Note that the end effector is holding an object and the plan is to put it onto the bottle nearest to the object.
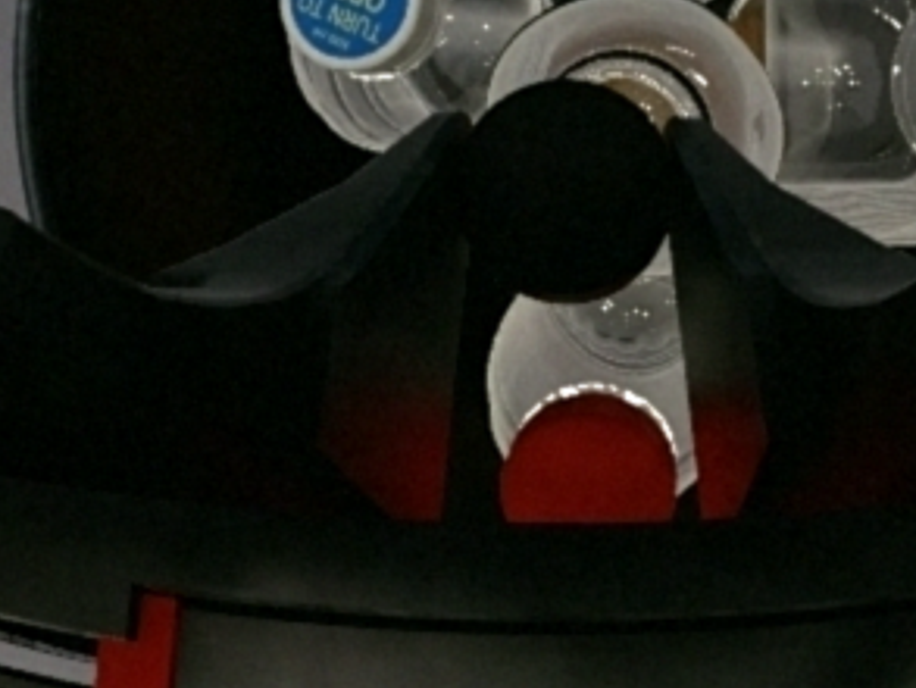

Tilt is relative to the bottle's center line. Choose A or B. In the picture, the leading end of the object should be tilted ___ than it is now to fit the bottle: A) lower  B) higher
B

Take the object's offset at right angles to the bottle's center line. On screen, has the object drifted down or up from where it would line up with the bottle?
Down

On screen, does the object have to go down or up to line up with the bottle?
Up

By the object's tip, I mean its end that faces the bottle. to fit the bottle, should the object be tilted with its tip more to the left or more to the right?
right

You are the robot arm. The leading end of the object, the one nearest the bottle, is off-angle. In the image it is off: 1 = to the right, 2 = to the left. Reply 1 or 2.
2

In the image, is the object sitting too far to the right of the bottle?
No

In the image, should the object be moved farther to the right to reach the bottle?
Yes

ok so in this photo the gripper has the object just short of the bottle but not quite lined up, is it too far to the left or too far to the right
too far to the left
